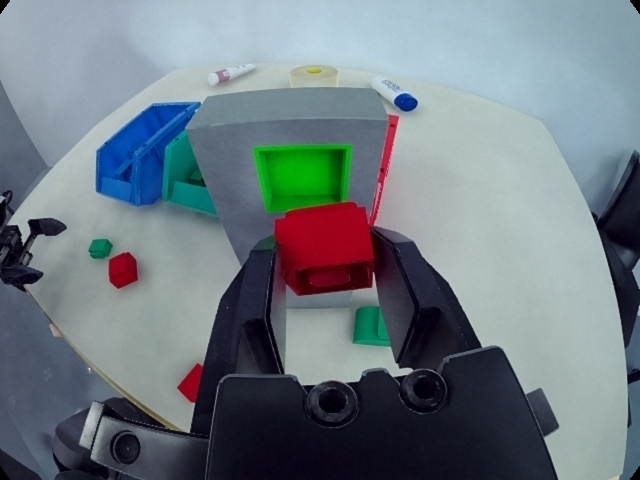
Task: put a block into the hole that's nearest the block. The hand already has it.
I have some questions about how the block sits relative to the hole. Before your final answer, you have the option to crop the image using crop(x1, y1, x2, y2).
crop(220, 100, 420, 300)
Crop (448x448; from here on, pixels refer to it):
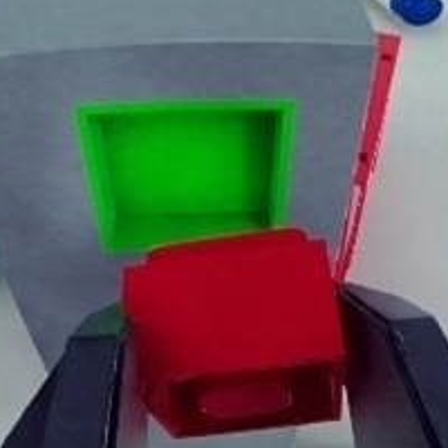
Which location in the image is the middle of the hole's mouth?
(188, 183)
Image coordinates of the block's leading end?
(234, 276)
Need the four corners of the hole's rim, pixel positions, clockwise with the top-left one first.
(86, 114), (283, 109), (272, 242), (111, 246)
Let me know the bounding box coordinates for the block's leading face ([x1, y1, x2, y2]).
[140, 222, 312, 319]
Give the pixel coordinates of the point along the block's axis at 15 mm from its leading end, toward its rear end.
(241, 356)
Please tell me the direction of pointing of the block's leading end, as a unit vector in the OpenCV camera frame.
[-0.06, -0.89, 0.46]
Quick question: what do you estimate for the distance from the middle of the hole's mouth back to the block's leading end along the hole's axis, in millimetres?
25.3
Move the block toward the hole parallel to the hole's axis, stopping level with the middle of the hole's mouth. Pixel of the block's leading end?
(230, 180)
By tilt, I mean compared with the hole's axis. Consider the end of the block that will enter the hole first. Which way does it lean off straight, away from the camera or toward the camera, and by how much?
Toward the camera, 9°
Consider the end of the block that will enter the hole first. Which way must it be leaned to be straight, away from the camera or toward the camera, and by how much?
Away from the camera, 9°
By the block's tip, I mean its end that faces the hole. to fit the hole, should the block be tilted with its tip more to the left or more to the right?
right
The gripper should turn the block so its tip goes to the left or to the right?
So the tip goes to the right.
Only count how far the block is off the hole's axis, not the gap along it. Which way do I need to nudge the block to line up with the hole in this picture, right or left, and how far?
Left, 8.5 mm
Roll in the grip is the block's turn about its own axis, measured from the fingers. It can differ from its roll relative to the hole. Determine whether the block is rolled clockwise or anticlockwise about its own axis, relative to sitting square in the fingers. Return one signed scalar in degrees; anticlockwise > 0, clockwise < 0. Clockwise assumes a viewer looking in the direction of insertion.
9
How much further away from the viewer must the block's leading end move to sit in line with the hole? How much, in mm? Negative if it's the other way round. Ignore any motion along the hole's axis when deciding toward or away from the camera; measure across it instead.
0.8
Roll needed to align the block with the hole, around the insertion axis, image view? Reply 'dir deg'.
cw 10
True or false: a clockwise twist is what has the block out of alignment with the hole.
False
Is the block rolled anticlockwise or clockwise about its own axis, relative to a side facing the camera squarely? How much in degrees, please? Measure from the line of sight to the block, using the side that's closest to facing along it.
6° anticlockwise
